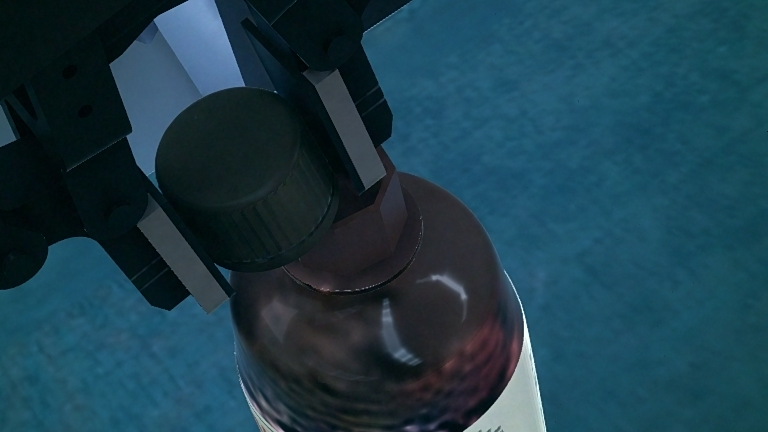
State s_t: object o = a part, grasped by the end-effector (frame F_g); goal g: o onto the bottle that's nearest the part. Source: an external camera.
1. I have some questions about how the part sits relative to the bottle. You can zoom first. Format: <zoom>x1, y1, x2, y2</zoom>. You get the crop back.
<zoom>30, 2, 460, 432</zoom>
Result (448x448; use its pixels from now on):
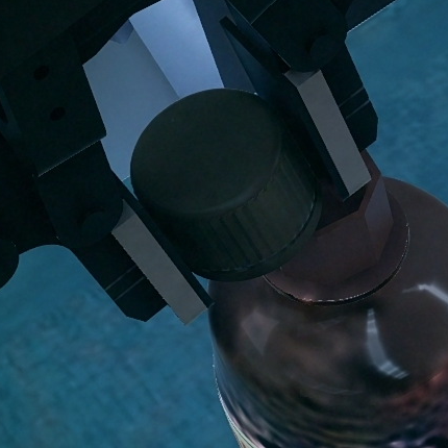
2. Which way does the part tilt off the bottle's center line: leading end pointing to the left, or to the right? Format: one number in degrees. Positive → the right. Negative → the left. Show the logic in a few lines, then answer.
Leading end at (244, 213)
10 mm back along its center line: (224, 181)
If it were straight, that would be at (232, 181)
The difference has a component of 7.5 px to the left
At about 5.61 px/mm, that's 7.5 / 5.61 = 1.3 mm
Its tail end leans asin(1.3 / 10) = 7° that way, so its leading end points to the right
Answer: 7
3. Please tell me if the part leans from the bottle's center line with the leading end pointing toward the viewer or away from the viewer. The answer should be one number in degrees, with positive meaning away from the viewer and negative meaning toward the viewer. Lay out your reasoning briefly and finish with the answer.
If it were straight, the part would be seen about 38° from end-on
It's seen about 41° from end-on
Its tail end leans 41 - 38 = 3° away from the viewer, so its leading end points toward the viewer
Answer: -3
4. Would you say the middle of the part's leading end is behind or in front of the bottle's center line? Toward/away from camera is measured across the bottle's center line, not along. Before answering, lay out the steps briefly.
Leading end at (244, 213), bottle at (314, 182)
Gap along the axis ≈ 4.4 mm
Pushed straight on, it lands at (249, 226)
Its miss has a component of 21.0 px toward the viewer
Scale that way ≈ 4.27 px/mm
Offset = 21.0 / 4.27 = 4.9 mm
Answer: In front
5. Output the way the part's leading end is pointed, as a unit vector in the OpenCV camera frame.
[0.30, 0.55, 0.78]
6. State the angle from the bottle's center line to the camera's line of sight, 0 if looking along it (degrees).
38°
